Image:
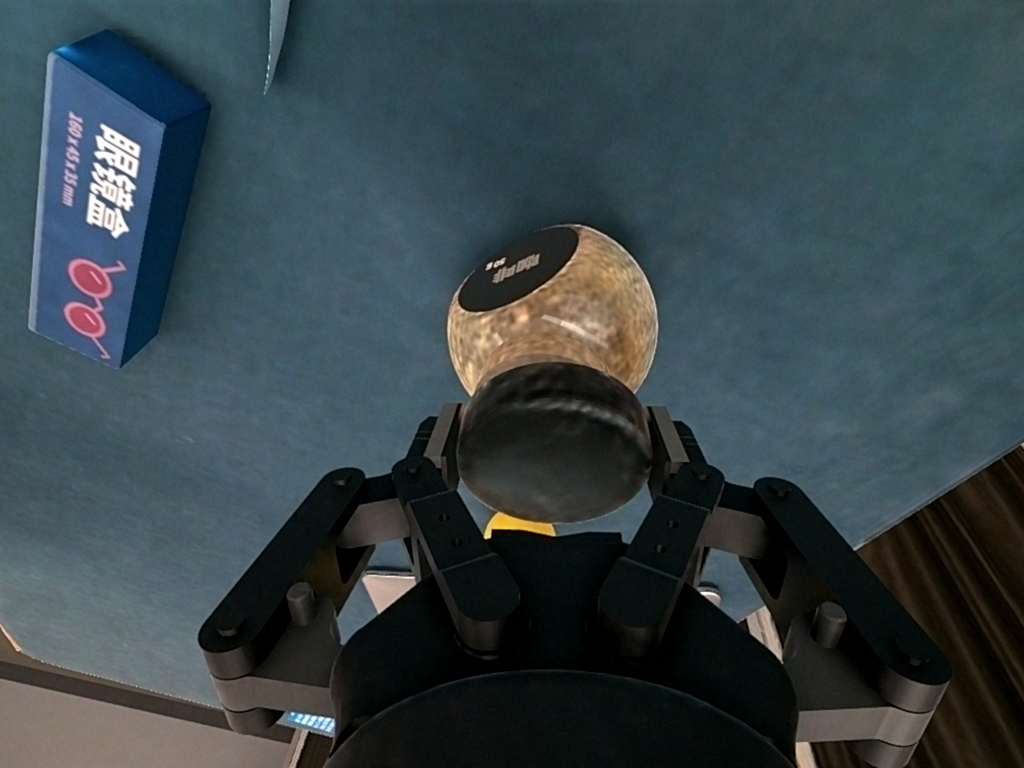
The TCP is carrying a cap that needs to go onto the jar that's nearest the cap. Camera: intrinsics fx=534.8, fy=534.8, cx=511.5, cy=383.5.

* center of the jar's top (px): [543, 410]
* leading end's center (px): [553, 432]
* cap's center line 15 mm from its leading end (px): [553, 466]
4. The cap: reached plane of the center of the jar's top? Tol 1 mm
no
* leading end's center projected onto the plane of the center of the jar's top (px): [555, 403]
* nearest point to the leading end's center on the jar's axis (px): [540, 440]
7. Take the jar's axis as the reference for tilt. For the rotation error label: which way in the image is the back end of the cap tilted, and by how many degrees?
Right, 3°
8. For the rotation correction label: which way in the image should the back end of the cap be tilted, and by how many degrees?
Left, 3°
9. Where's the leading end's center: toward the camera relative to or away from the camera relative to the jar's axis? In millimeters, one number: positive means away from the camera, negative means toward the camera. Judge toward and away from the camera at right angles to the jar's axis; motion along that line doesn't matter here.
-4
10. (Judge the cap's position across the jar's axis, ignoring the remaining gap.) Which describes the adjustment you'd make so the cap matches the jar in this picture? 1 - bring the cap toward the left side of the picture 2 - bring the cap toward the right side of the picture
1
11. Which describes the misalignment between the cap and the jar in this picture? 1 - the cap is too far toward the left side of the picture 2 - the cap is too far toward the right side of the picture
2
